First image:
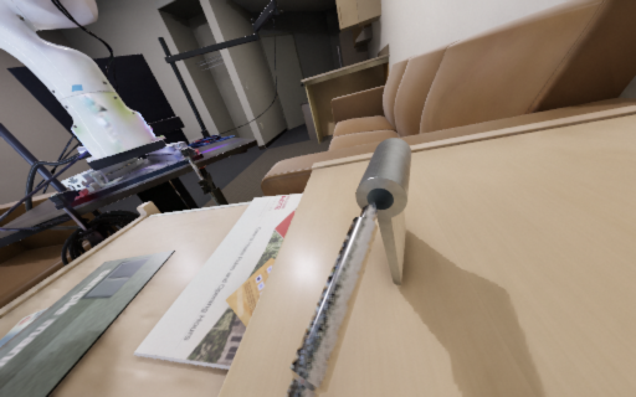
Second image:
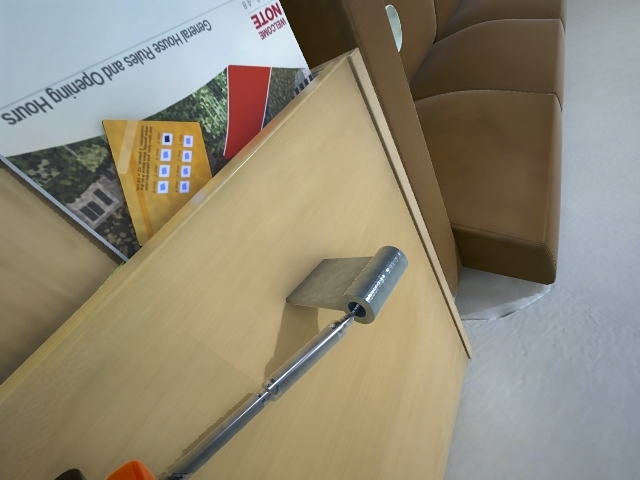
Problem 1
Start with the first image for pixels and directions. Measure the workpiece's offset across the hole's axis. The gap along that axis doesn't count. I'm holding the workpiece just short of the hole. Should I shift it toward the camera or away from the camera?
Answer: I should shift it away from the camera.
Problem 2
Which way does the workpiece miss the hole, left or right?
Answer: left
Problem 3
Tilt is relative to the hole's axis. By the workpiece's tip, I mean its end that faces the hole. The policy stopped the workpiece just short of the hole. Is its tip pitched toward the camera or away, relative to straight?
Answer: Its tip is pitched toward the camera.
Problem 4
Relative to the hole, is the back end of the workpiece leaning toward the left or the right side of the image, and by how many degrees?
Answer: Toward the left side, 2 degrees
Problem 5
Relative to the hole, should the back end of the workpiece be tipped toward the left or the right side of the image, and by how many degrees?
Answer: Toward the right side, 2 degrees
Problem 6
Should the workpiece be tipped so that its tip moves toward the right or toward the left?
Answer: Its tip should move toward the left.
